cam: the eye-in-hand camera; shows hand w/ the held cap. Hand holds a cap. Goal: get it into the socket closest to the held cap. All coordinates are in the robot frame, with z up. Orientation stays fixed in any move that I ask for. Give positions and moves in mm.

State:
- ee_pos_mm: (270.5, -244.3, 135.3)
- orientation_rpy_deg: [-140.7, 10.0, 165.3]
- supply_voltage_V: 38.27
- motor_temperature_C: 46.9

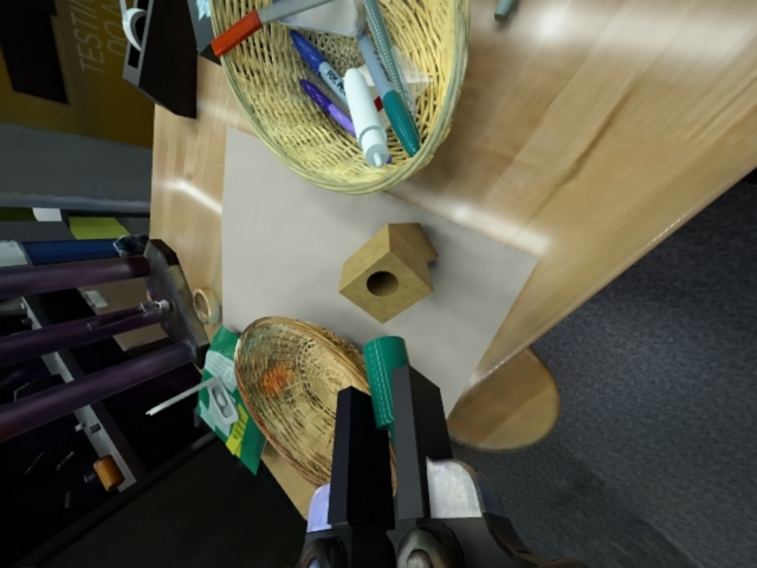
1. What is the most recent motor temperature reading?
46.9 C
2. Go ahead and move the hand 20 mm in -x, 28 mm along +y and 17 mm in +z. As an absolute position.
(250.5, -216.3, 152.3)
